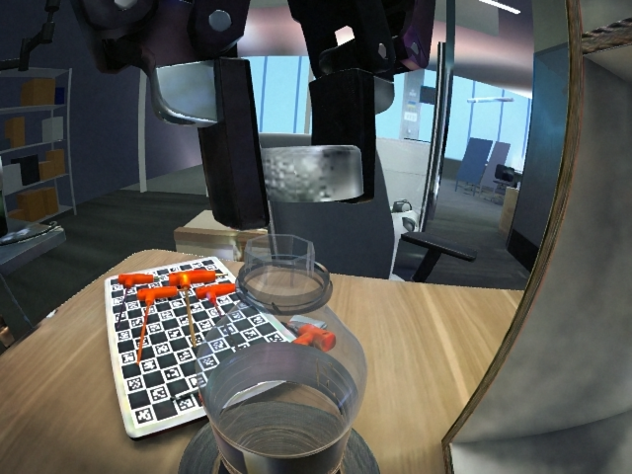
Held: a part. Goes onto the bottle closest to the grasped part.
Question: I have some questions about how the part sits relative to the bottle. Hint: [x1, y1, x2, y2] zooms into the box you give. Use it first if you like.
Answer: [180, 110, 430, 360]
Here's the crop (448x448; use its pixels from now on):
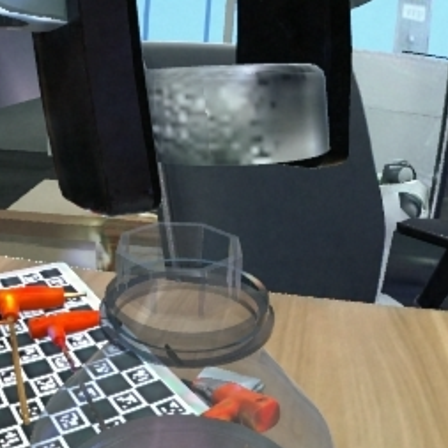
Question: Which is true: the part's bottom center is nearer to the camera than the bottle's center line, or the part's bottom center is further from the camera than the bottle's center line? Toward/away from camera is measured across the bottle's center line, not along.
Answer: Nearer
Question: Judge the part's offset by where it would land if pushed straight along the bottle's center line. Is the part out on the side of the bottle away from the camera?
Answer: No
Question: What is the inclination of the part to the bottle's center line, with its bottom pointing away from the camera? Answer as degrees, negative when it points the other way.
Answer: -3
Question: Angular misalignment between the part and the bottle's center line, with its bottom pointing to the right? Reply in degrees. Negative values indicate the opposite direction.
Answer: 6
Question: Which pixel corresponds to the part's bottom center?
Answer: [233, 147]
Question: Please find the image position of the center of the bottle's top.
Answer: [178, 244]
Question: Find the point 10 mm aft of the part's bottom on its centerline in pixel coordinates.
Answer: [231, 75]
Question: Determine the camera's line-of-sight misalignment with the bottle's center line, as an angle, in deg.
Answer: 67°
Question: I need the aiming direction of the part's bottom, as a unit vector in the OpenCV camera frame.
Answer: [0.03, 0.95, 0.31]
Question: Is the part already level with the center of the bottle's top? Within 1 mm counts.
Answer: No
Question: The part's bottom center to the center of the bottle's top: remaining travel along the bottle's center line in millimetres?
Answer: 18.1 mm
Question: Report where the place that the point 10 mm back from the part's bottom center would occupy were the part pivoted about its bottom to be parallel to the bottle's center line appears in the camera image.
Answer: [239, 75]
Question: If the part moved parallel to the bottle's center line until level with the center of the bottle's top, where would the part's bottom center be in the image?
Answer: [225, 265]
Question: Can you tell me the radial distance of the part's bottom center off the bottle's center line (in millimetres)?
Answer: 10.3 mm
